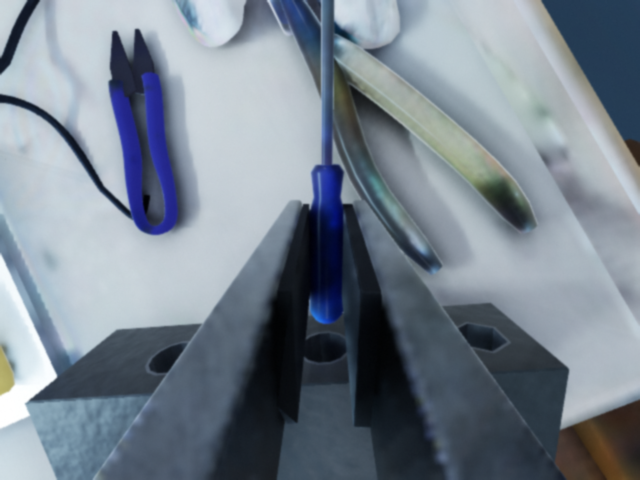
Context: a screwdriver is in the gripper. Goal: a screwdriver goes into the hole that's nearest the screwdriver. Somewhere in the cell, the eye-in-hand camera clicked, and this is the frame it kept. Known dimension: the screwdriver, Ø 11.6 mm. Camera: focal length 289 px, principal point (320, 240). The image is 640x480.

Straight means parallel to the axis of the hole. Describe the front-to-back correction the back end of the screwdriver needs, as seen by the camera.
Leaning away from the camera

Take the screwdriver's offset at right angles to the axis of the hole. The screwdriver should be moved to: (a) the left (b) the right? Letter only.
a

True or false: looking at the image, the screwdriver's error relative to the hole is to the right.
True

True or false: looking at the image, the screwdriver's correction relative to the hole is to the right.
False

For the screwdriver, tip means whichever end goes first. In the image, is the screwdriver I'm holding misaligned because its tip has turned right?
No

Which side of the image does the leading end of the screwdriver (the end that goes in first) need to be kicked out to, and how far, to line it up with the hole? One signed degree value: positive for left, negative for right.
-4.7°
